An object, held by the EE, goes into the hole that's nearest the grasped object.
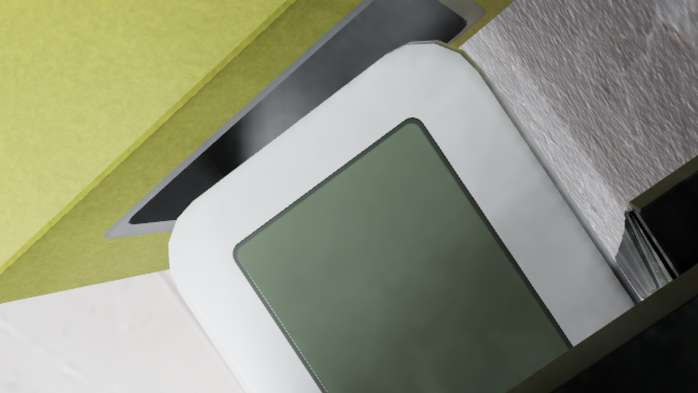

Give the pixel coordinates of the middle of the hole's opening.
[309, 116]
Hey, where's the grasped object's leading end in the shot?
[326, 142]
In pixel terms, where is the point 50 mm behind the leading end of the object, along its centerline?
[453, 332]
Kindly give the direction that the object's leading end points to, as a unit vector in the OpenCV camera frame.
[-0.56, -0.83, 0.01]
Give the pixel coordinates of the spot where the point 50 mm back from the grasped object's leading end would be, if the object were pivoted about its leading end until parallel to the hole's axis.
[459, 327]
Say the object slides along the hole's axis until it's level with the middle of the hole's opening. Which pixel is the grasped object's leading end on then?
[309, 118]
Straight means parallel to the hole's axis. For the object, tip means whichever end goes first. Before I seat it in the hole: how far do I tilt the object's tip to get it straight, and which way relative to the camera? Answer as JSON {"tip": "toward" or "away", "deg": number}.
{"tip": "toward", "deg": 2.0}
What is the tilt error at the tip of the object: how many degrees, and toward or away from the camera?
2.0° away from the camera
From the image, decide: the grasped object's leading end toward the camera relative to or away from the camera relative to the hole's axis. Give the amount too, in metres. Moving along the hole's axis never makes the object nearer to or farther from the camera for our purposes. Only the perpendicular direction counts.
Away, 0.0008 m
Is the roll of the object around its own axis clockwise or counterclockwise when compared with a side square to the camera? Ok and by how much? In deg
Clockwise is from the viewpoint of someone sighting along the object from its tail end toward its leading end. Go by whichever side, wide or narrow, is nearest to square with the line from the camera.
Counterclockwise, 13.7°
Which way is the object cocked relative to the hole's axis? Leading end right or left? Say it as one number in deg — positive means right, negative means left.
1.8
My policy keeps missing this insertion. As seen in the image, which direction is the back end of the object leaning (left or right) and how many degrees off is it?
Left, 1.8 degrees
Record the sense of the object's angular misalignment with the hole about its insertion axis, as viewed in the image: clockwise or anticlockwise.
clockwise
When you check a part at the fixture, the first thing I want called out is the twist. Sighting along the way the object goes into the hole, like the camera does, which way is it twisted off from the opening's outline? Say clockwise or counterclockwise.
clockwise
